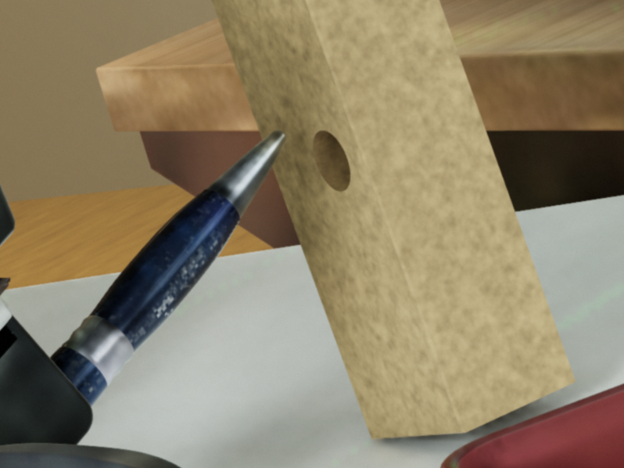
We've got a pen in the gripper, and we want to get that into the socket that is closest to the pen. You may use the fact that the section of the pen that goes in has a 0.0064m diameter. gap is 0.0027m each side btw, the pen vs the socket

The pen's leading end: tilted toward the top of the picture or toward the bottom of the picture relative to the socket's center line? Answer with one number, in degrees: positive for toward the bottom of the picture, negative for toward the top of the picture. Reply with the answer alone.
-25.1
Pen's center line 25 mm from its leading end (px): (200, 230)
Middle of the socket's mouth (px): (331, 160)
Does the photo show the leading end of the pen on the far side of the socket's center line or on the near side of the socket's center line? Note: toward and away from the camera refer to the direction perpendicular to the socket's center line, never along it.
Far side
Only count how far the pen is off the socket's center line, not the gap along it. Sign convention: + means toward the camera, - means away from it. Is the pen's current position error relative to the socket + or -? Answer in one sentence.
The error is -.
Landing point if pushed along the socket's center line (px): (309, 123)
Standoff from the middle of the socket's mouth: 6 mm
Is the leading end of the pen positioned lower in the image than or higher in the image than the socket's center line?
Higher
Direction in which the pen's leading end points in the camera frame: [0.58, -0.71, 0.40]
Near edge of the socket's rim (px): (346, 155)
